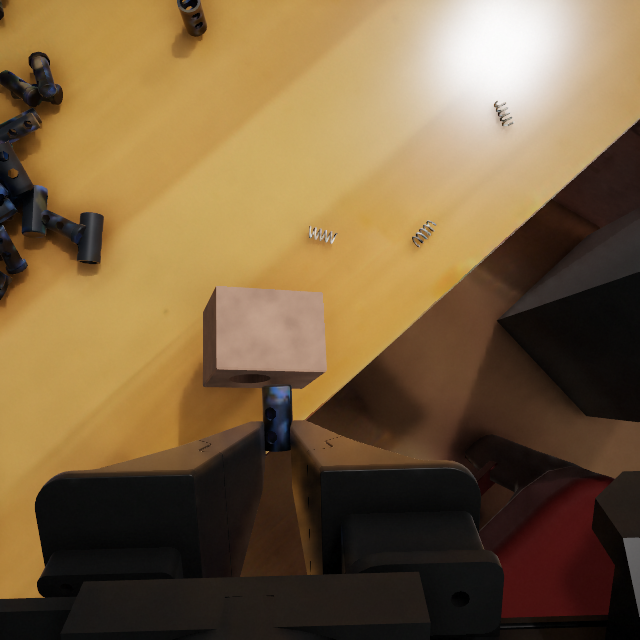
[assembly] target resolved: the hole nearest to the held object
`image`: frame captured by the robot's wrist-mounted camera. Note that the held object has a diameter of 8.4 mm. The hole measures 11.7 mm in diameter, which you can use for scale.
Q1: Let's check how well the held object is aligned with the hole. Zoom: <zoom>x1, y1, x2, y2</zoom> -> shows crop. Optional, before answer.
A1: <zoom>160, 300, 330, 470</zoom>
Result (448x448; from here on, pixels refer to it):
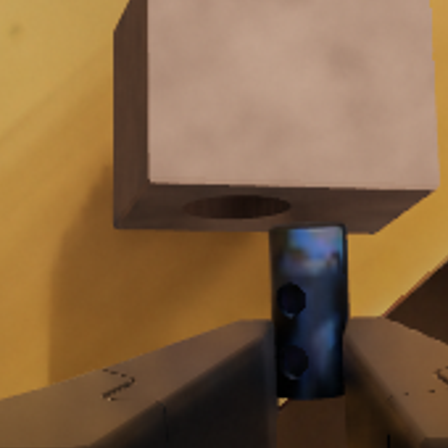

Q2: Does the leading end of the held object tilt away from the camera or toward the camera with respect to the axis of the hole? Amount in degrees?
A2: Toward, 17°

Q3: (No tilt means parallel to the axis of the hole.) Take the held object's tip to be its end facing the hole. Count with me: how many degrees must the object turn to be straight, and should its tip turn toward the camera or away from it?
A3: 17 degrees, away from the camera.

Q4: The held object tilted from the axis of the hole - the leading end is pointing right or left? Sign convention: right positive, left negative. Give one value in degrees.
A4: 0

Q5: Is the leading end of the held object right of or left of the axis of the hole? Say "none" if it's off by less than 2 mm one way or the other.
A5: Right
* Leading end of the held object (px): x=307, y=224
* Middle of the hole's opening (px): x=236, y=207
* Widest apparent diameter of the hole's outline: 109 px
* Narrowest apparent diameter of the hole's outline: 24 px
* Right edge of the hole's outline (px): x=291, y=206
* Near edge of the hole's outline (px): x=235, y=195
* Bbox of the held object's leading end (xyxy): [268, 221, 346, 228]
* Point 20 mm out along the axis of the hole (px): x=239, y=394
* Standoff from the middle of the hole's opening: 2.3 mm
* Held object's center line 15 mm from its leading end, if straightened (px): x=311, y=365
